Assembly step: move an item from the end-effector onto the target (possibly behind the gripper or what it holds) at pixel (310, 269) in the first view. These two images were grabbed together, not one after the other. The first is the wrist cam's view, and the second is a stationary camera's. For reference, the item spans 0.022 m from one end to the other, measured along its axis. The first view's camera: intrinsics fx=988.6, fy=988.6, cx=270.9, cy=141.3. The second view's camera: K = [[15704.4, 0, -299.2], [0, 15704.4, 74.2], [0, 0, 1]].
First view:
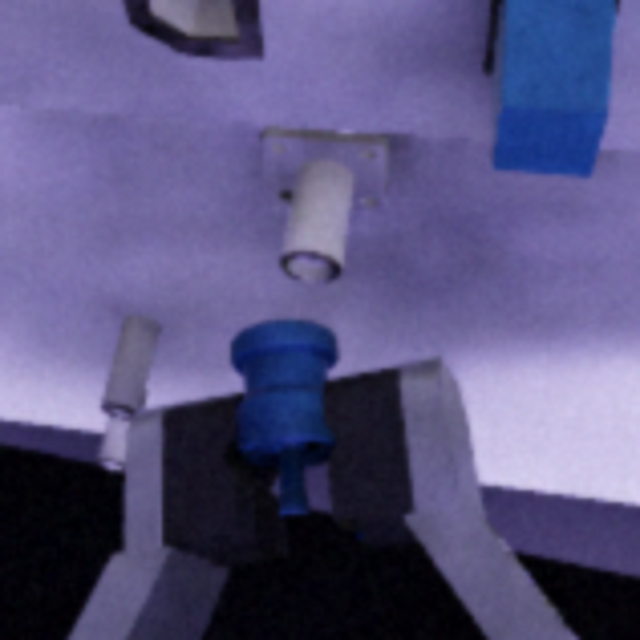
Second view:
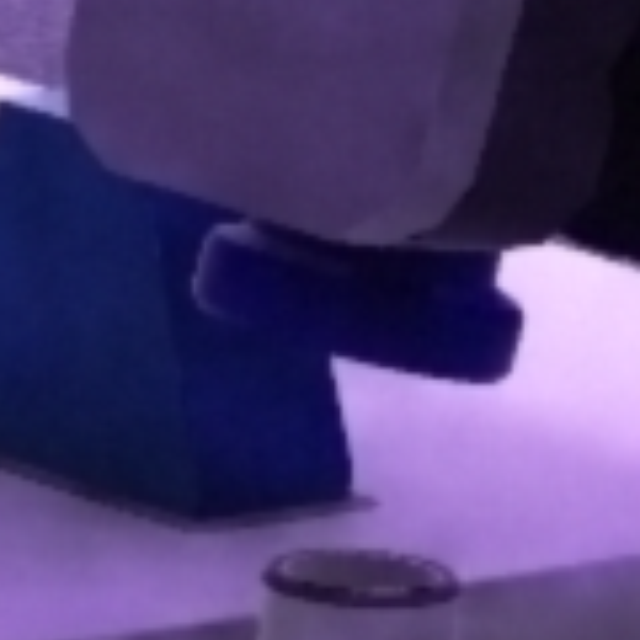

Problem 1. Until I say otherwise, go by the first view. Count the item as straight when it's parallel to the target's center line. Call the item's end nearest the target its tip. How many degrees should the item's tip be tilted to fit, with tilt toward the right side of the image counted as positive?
12°

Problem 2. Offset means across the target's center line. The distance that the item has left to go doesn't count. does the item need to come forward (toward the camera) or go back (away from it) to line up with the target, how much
forward, 1 mm

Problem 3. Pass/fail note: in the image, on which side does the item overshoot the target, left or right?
Left
